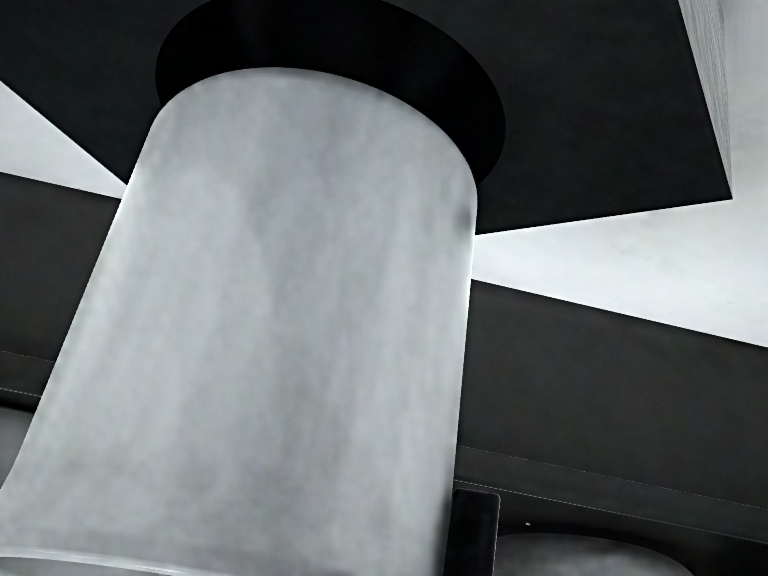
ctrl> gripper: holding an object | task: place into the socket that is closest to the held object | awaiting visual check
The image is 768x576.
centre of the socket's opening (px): (329, 121)
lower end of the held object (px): (317, 167)
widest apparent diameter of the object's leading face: 310 px
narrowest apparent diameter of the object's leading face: 174 px
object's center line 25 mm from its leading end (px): (291, 279)
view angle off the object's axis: 56°
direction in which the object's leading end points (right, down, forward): [0.16, -0.88, 0.45]
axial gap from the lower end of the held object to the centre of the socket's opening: 9 mm
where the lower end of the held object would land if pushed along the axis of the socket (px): (325, 130)

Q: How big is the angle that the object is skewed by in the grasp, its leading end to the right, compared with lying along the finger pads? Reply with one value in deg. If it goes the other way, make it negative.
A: 0

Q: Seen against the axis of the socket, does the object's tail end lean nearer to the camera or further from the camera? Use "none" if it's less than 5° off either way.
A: none

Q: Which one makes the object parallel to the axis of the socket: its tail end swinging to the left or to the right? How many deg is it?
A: 0°

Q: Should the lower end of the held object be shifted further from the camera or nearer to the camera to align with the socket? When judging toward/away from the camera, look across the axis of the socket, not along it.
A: nearer

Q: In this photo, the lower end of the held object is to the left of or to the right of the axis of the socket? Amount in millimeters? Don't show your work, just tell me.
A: 0 mm
